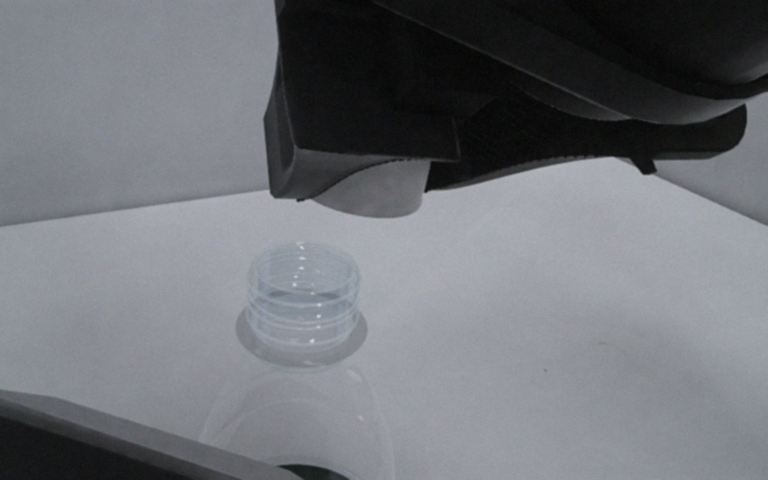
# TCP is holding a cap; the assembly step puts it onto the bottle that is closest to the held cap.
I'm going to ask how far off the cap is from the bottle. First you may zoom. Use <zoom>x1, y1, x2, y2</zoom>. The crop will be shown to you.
<zoom>230, 70, 540, 380</zoom>
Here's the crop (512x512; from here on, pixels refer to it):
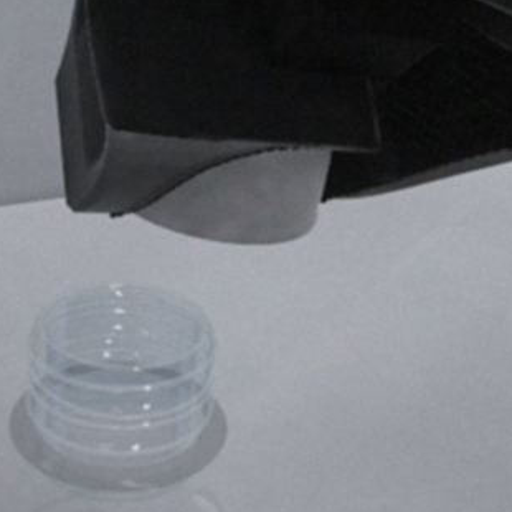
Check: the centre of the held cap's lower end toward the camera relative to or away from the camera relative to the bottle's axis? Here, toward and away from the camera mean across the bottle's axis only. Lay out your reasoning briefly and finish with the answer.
Bottom at x=212, y=197, bottle at x=124, y=320
Gap along the axis ≈ 14.8 mm
Pushed straight on, it lands at x=205, y=285
Its miss has a component of 40.2 px away from the camera
Scale that way ≈ 3.29 px/mm
Offset = 40.2 / 3.29 = 12.2 mm
So: away
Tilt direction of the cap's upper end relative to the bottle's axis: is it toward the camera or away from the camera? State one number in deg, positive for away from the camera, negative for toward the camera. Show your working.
Bottom at x=212, y=197
10 mm back along its center line: x=225, y=133
If it were straight, that would be at x=218, y=133
The difference has a component of 0.6 px away from the camera
At about 2.43 px/mm, that's 0.6 / 2.43 = 0.2 mm
Its upper end leans asin(0.2 / 10) = 1° that way, so its bottom points toward the camera
So: +1
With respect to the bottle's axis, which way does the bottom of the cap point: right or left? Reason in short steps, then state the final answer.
Bottom at x=212, y=197
10 mm back along its center line: x=225, y=133
If it were straight, that would be at x=218, y=133
The difference has a component of 7.6 px right
At about 6.97 px/mm, that's 7.6 / 6.97 = 1.1 mm
Its upper end leans asin(1.1 / 10) = 6° that way, so its bottom points left
So: left
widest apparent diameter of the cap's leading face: 213 px
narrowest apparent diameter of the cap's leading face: 79 px
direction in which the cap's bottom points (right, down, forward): [-0.20, 0.88, 0.43]
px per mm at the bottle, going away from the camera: 3.5
